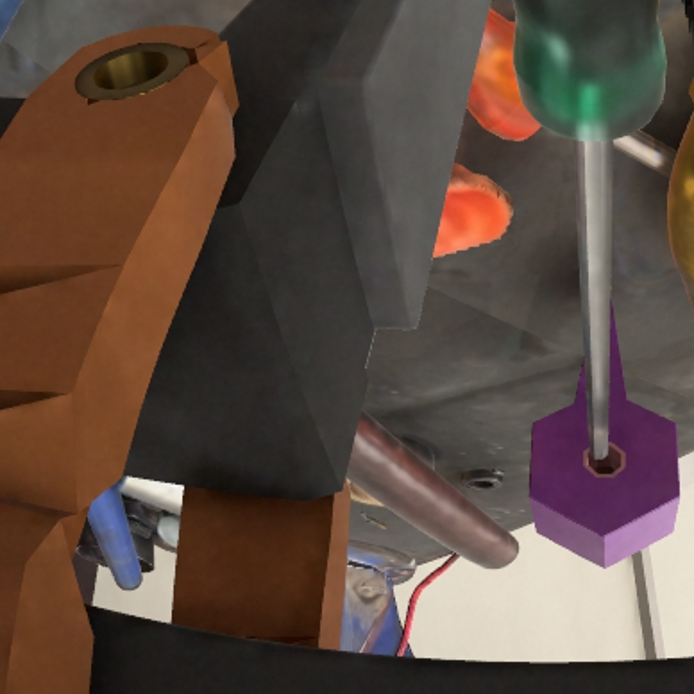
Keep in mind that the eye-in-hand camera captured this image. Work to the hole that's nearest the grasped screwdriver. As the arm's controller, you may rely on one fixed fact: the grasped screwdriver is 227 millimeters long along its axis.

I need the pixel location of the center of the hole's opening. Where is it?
(604, 459)
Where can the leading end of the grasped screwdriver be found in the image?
(599, 452)
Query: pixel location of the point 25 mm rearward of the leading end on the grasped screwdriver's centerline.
(596, 414)
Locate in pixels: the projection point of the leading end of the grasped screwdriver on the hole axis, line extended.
(604, 446)
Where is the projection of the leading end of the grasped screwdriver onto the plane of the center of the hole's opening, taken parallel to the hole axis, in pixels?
(599, 465)
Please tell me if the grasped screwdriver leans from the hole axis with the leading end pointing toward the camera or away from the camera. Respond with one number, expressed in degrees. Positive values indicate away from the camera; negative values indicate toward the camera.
+1
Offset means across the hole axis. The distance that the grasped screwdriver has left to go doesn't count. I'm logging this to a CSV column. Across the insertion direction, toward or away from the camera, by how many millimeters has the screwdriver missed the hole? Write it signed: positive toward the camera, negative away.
2
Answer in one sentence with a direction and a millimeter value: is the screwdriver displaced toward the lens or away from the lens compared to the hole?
It is displaced 2 mm toward the lens.
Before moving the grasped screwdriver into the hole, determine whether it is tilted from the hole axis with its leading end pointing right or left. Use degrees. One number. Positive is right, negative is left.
+1
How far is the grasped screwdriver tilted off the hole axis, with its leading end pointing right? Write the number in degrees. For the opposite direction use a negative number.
+1
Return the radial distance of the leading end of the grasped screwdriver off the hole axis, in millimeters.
2 mm
